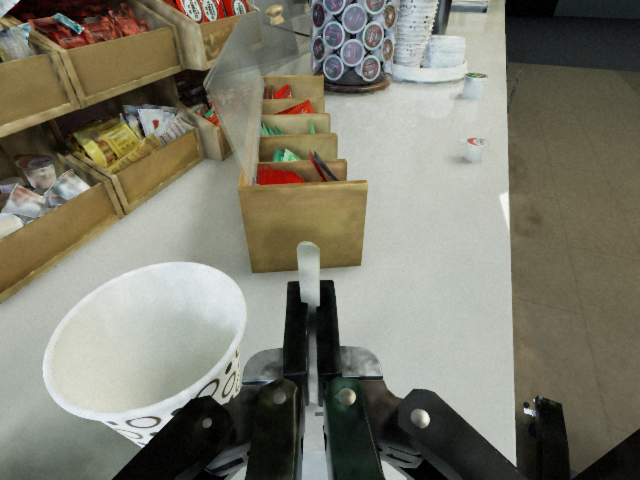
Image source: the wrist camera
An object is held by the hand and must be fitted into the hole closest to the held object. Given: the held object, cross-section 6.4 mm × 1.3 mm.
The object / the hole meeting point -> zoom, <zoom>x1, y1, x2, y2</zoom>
<zoom>260, 350, 360, 450</zoom>
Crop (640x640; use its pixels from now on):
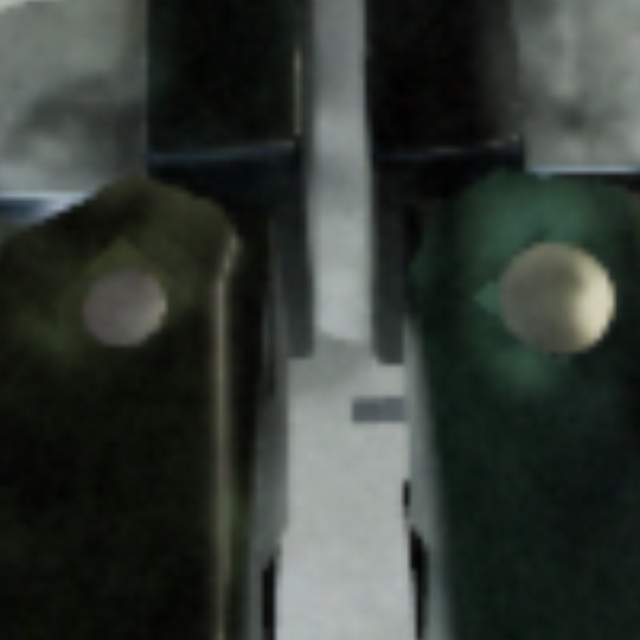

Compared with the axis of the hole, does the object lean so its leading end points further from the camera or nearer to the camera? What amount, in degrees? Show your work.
Leading end at (351,333)
50 mm back along its center line: (342,120)
If it were straight, that would be at (342,0)
The difference has a component of 112.9 px nearer to the camera
At about 12.01 px/mm, that's 112.9 / 12.01 = 9.4 mm
Its rear end leans asin(9.4 / 50) = 11° that way, so its leading end points further from the camera
So: 11° further

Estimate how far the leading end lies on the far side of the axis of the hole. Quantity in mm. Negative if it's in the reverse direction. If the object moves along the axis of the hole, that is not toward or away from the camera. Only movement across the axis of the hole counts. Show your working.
Leading end at (351,333), hole at (393,409)
Gap along the axis ≈ 0.6 mm
Pushed straight in, it lands at (351,337)
Its miss has a component of 73.3 px further from the camera
Scale that way ≈ 11.3 px/mm
Offset = 73.3 / 11.3 = 6.5 mm
So: 6.5

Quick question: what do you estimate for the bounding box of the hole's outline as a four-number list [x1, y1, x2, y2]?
[350, 395, 436, 424]

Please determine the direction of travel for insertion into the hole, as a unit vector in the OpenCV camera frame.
[0.00, 0.78, 0.62]

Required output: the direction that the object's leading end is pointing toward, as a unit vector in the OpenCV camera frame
[0.00, 0.65, 0.76]
